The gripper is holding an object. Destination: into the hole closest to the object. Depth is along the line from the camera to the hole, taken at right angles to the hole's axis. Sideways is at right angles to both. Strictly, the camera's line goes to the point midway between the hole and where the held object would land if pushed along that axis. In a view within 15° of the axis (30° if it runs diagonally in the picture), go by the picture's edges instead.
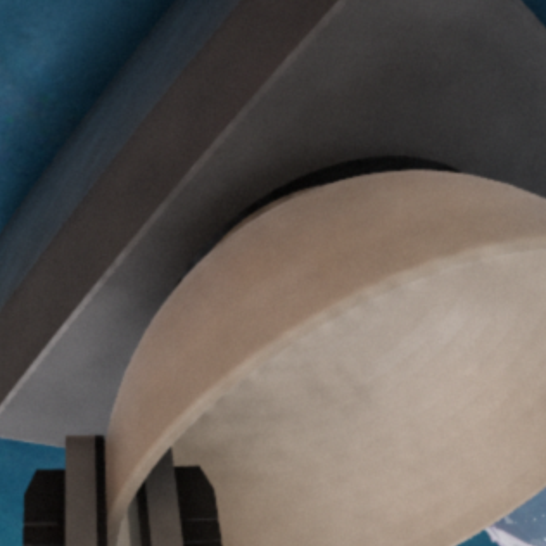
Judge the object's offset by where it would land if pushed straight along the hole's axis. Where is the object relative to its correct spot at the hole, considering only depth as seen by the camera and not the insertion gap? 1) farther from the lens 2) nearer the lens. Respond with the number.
2
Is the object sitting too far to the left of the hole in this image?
Yes
